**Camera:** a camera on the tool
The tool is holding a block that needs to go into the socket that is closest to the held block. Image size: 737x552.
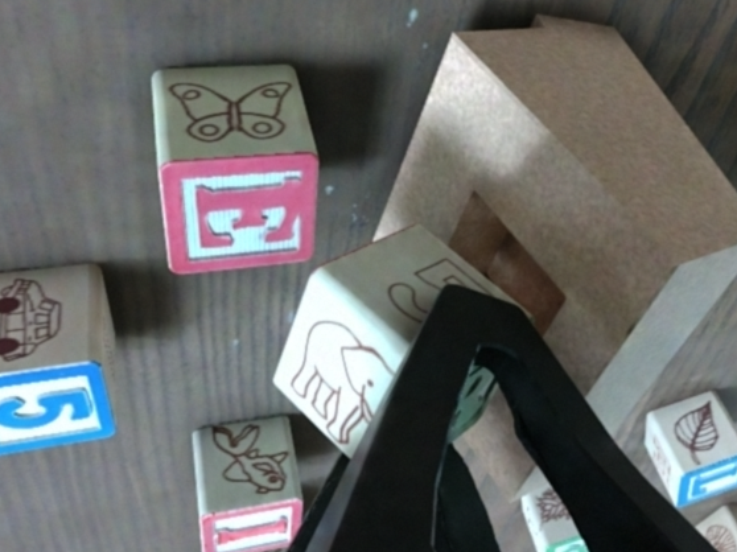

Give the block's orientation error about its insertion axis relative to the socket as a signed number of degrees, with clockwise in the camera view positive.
-3.1°
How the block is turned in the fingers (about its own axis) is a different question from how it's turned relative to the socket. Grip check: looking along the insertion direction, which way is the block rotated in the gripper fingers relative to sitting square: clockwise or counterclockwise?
Counterclockwise
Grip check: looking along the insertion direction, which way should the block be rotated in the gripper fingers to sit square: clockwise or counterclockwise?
Clockwise
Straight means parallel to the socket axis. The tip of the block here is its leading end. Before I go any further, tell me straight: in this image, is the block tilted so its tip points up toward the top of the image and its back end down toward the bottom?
Yes
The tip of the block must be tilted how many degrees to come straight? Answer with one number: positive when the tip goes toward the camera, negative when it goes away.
+11.6°
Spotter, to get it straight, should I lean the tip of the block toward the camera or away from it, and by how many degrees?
Toward the camera, 11.6°
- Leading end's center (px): (451, 322)
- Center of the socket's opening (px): (490, 293)
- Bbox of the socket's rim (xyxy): [426, 188, 567, 396]
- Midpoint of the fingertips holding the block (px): (440, 356)
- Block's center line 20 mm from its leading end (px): (385, 361)
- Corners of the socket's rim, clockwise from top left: (473, 188), (567, 297), (506, 396), (426, 290)
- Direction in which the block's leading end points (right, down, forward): [0.58, -0.26, 0.77]
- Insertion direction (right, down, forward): [0.77, -0.17, 0.62]
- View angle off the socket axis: 50.8°
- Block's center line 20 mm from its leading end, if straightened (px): (366, 349)
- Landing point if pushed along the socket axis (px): (493, 308)
